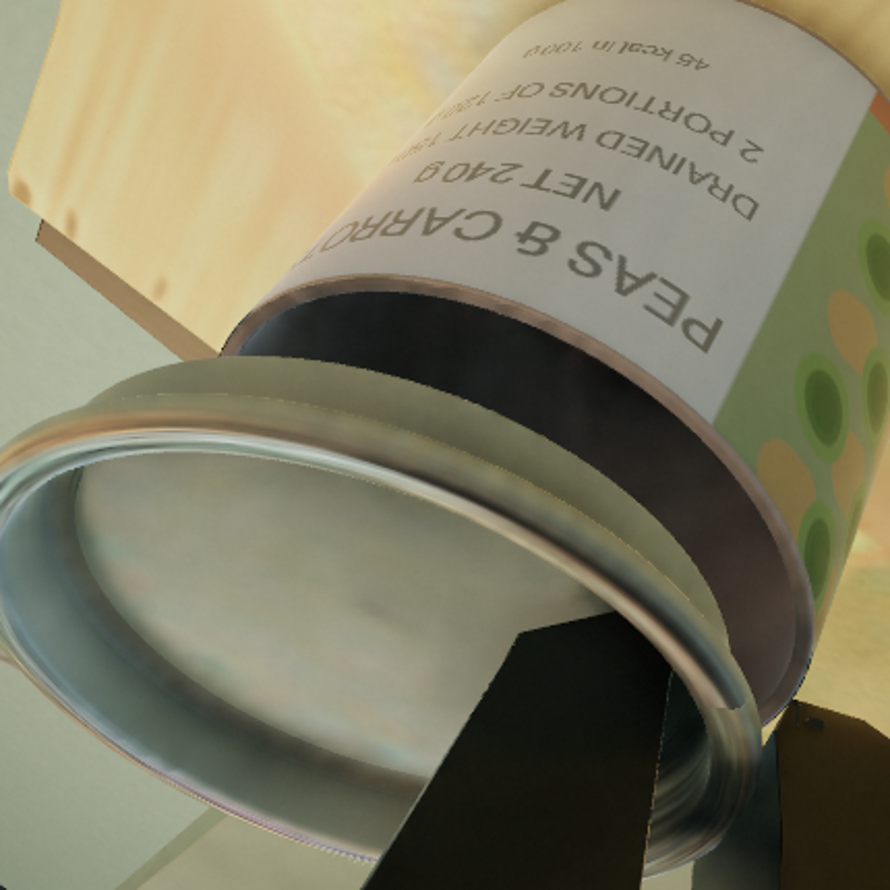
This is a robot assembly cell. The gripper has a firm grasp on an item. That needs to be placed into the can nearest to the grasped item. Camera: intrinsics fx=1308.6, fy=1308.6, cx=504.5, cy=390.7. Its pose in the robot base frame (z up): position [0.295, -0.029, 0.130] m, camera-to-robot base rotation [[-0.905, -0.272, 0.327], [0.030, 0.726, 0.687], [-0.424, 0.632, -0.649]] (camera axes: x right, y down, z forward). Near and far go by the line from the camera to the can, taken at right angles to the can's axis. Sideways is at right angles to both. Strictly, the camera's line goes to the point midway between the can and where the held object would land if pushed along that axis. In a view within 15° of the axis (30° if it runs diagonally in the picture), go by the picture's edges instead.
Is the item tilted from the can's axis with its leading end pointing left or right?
Left

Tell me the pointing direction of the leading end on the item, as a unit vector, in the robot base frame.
[0.18, -0.06, -0.98]

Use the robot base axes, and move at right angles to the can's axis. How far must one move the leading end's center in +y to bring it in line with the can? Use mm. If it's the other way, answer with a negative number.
8.7

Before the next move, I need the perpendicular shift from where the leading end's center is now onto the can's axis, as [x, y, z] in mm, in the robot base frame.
[-2.1, 8.7, 0.0]

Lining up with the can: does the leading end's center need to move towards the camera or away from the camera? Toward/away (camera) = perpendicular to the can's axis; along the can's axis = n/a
Away

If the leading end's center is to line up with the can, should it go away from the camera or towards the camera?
Away

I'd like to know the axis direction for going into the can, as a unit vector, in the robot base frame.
[0.00, 0.00, -1.00]

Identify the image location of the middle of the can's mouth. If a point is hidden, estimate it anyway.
[488, 547]

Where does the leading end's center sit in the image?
[380, 604]

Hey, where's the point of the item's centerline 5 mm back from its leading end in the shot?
[361, 655]

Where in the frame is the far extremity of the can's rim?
[403, 672]

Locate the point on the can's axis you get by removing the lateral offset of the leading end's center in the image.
[411, 673]

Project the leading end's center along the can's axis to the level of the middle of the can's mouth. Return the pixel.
[463, 479]
